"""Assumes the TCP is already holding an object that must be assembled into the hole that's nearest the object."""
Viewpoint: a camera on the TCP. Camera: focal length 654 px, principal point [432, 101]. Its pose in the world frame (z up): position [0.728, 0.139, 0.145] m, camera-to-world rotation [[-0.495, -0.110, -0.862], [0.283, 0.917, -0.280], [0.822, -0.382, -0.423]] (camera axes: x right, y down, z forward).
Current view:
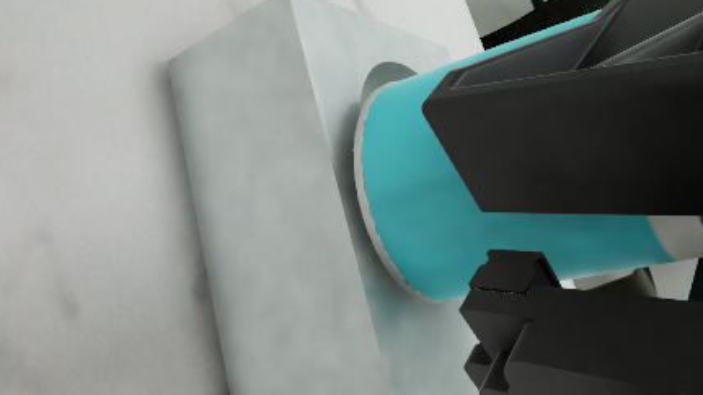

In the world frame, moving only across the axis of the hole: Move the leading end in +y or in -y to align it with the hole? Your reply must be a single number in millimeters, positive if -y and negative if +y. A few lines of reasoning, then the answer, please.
Move down in the image ≈ -8.9 mm, along [-0.21, 0.98, 0.00]
Move away from the camera ≈ 17.8 mm, along [-0.98, -0.21, 0.00]
y: -8.9 × 0.98 + 17.8 × -0.21 = -12.5 mm
Answer: 12.5
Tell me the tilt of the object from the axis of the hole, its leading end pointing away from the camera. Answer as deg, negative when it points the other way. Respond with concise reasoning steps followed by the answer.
Leading end at [421, 189]
10 mm back along its center line: [451, 181]
If it were straight, that would be at [450, 177]
The difference has a component of 0.3 px toward the camera
At about 1.59 px/mm, that's 0.3 / 1.59 = 0.2 mm
Its rear end leans asin(0.2 / 10) = 1° that way, so its leading end points away from the camera
Answer: 1
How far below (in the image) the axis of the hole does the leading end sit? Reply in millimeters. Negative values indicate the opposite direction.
8.9
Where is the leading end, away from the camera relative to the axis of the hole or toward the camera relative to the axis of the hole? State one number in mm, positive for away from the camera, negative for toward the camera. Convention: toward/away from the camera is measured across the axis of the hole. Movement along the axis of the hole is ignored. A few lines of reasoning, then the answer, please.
Leading end at [421, 189], hole at [425, 154]
Gap along the axis ≈ 3.8 mm
Pushed straight in, it lands at [410, 193]
Its miss has a component of 28.5 px toward the camera
Scale that way ≈ 1.6 px/mm
Offset = 28.5 / 1.6 = 17.8 mm
Answer: -17.8
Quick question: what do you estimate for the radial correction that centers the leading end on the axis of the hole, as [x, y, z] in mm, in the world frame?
[-15.6, -12.5, 0.0]
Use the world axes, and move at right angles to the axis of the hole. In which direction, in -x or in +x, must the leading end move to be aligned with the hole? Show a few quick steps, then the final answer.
Move down in the image ≈ -8.9 mm, along [-0.21, 0.98, 0.00]
Move away from the camera ≈ 17.8 mm, along [-0.98, -0.21, 0.00]
x: -8.9 × -0.21 + 17.8 × -0.98 = -15.6 mm
Answer: -x
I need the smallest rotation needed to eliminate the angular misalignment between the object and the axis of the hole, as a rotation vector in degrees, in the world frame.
[6, 0, 0]
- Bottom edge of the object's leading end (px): [453, 296]
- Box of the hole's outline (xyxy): [360, 61, 479, 255]
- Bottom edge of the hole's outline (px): [464, 250]
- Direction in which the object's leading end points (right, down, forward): [-0.85, 0.28, 0.45]
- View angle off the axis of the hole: 63 deg
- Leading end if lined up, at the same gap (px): [435, 150]
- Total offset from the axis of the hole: 19.9 mm
